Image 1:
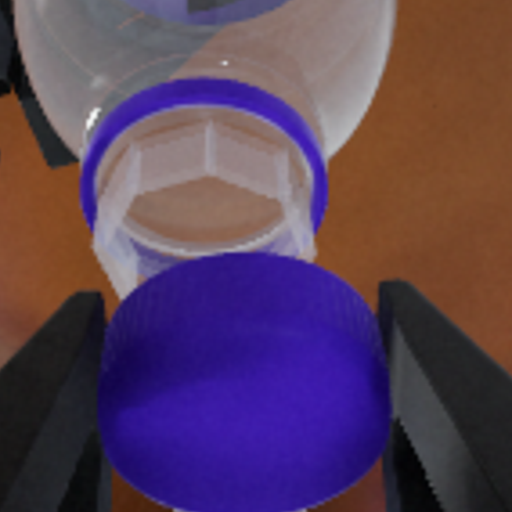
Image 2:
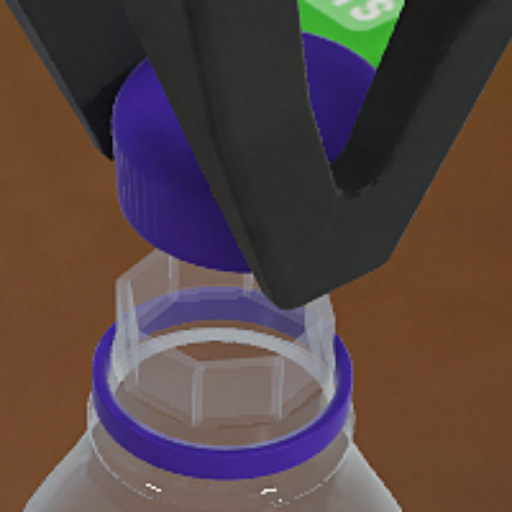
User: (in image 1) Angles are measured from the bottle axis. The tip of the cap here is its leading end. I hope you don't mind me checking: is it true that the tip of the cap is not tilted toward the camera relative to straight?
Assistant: Yes
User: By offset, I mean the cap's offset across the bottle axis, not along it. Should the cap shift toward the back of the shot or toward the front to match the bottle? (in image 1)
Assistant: Toward the front
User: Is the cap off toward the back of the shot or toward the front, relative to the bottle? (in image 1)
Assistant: Toward the back
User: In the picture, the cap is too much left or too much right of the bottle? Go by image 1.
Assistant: Too much right
